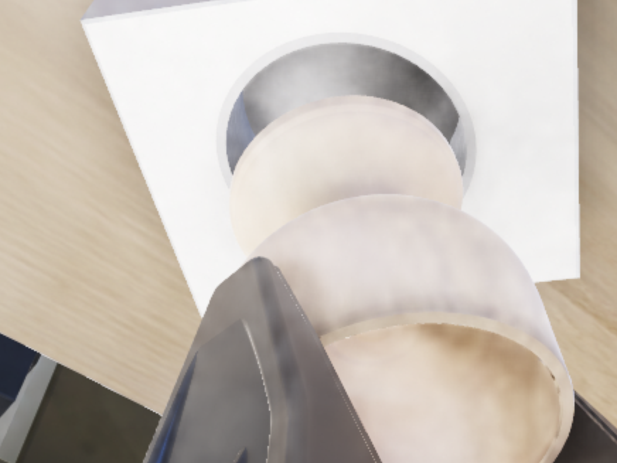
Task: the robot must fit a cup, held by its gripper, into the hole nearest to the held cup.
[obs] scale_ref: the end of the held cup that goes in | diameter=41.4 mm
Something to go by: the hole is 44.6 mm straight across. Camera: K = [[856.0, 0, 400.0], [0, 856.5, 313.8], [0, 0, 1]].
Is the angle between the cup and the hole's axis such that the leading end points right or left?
left

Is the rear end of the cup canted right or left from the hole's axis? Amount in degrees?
right, 11°

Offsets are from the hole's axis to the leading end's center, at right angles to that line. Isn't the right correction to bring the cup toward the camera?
Yes

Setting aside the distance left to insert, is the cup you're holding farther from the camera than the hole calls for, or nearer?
Farther
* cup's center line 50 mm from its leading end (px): (393, 405)
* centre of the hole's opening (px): (346, 156)
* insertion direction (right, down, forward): [0.01, -0.67, 0.74]
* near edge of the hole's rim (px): (358, 42)
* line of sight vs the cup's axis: 35°
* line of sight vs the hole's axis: 32°
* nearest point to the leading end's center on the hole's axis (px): (343, 186)
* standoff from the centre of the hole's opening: 10.2 mm
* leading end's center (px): (346, 198)
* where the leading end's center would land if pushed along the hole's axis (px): (349, 168)

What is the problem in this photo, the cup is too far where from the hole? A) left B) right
B

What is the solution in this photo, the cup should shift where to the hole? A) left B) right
A
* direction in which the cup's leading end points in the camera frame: [-0.17, -0.66, 0.73]
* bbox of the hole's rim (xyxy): [225, 43, 465, 249]
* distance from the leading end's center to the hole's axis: 2.6 mm
